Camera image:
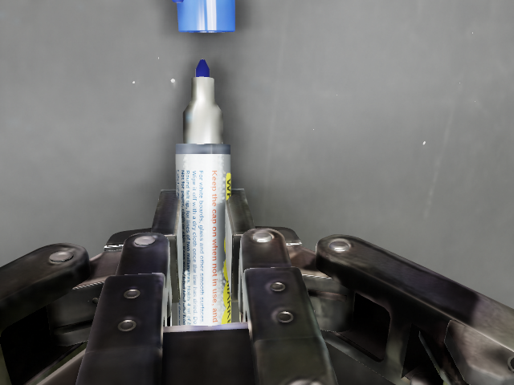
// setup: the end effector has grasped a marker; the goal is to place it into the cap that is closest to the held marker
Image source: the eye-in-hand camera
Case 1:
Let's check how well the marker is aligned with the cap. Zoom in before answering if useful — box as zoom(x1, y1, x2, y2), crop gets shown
zoom(130, 0, 280, 150)
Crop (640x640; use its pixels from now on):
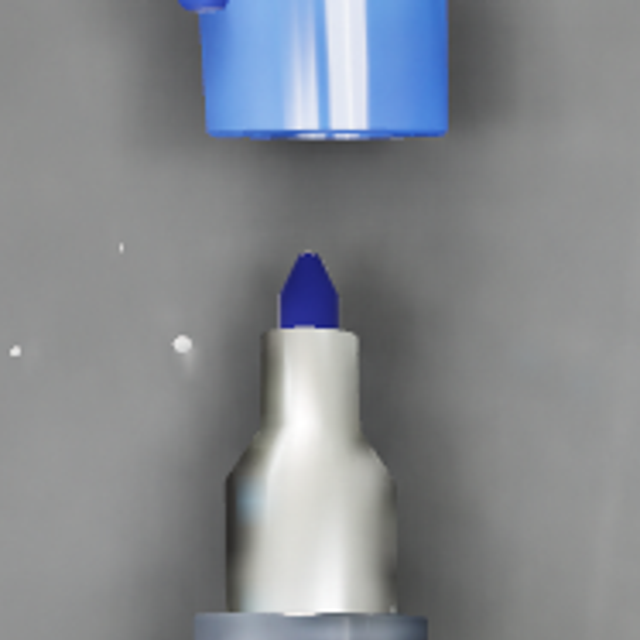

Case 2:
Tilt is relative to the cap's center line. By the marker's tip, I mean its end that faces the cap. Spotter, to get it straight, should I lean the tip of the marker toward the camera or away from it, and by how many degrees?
Toward the camera, 14°

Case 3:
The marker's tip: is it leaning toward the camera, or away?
away

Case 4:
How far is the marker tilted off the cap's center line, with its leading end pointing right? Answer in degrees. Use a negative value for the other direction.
2

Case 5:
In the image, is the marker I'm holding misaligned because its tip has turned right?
Yes
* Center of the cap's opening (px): (328, 136)
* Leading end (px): (308, 251)
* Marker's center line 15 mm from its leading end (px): (310, 452)
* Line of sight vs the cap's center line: 89 deg
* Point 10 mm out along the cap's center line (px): (333, 277)
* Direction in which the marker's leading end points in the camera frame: [0.00, -1.00, -0.07]
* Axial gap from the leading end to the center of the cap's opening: 8.2 mm
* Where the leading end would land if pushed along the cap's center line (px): (304, 136)
